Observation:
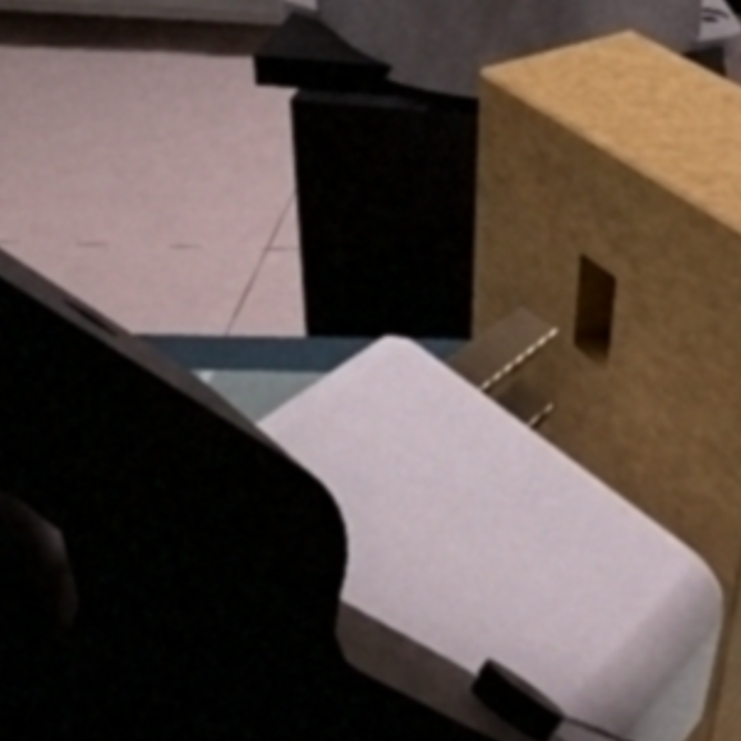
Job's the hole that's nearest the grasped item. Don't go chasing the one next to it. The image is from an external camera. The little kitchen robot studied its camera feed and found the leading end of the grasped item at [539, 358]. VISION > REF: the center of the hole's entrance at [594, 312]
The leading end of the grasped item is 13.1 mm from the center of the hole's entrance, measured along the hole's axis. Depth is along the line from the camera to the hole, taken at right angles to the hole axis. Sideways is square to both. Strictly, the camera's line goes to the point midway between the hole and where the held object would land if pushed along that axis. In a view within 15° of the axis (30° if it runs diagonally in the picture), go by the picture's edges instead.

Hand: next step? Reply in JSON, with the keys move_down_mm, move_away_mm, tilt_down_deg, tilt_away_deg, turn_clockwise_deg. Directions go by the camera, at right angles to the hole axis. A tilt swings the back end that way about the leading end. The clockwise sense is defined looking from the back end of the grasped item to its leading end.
{"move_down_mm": -2.1, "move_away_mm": 5.2, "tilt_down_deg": -11, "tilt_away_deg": 0, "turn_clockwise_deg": -6}
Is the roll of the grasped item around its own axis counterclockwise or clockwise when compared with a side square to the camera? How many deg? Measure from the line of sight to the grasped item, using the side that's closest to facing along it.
31° counterclockwise
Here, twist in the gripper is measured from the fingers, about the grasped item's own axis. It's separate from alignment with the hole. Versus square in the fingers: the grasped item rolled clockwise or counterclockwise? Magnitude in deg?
7° clockwise
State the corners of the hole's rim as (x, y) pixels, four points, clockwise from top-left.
[580, 252], [616, 277], [607, 372], [573, 345]
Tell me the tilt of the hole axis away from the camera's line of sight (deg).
56
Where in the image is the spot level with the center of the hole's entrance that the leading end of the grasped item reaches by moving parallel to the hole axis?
[621, 317]
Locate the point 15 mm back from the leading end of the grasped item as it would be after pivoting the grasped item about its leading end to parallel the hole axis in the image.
[429, 412]
